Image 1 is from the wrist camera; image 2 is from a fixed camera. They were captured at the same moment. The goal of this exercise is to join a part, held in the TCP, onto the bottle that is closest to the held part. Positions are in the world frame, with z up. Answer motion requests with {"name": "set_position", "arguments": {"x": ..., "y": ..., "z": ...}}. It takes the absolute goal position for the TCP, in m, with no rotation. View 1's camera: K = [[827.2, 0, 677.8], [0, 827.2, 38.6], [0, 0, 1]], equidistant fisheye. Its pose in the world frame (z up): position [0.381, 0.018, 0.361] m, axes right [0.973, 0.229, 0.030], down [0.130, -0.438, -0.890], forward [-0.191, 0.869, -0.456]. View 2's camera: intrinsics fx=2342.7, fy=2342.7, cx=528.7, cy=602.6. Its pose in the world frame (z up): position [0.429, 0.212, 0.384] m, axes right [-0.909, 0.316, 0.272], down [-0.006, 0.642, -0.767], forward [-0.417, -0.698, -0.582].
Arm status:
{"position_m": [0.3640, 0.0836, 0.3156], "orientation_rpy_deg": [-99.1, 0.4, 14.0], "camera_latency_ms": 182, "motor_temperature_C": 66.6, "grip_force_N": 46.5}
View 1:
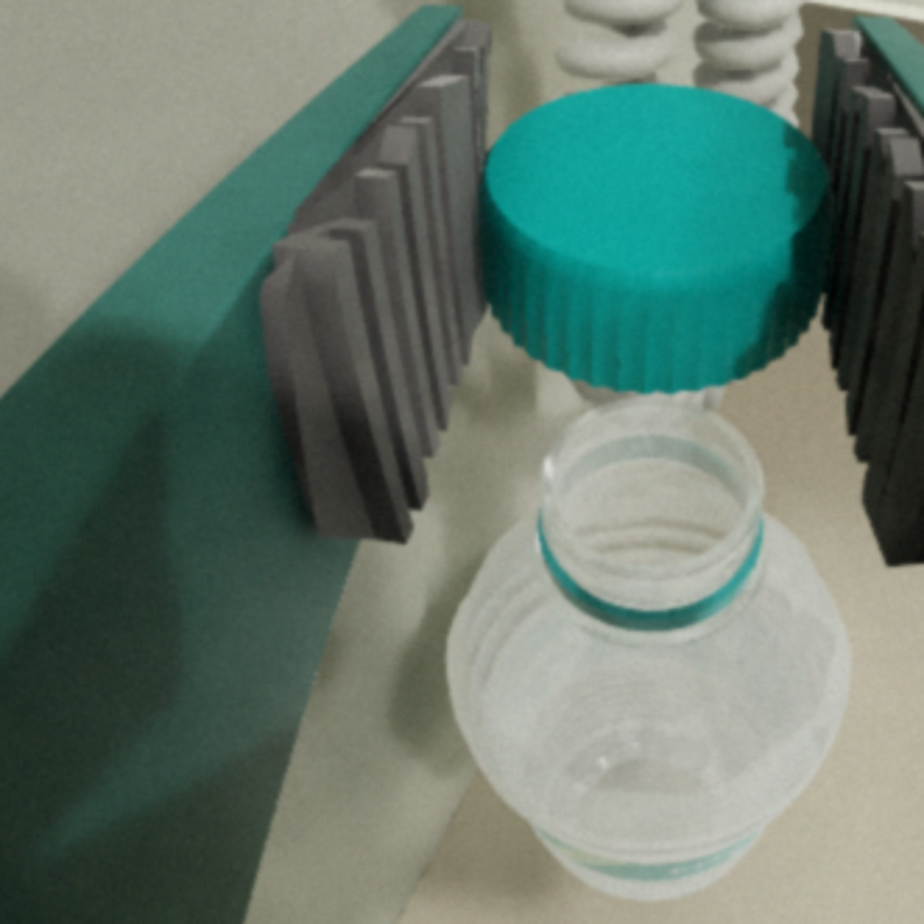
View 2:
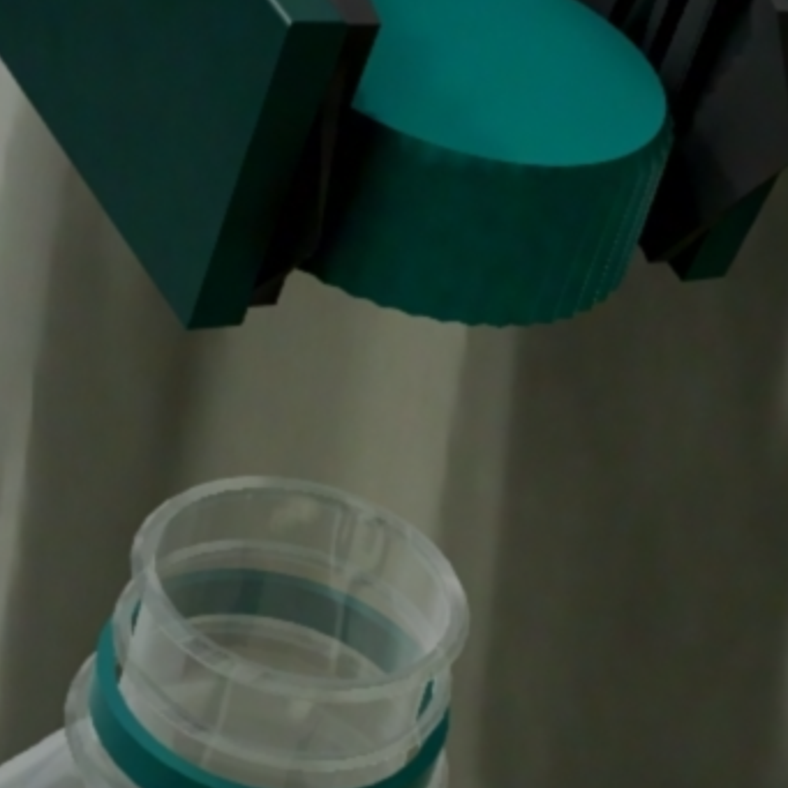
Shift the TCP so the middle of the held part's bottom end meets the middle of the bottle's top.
{"name": "set_position", "arguments": {"x": 0.3642, "y": 0.0830, "z": 0.2797}}

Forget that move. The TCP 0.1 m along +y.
{"name": "set_position", "arguments": {"x": 0.3640, "y": 0.1836, "z": 0.3156}}
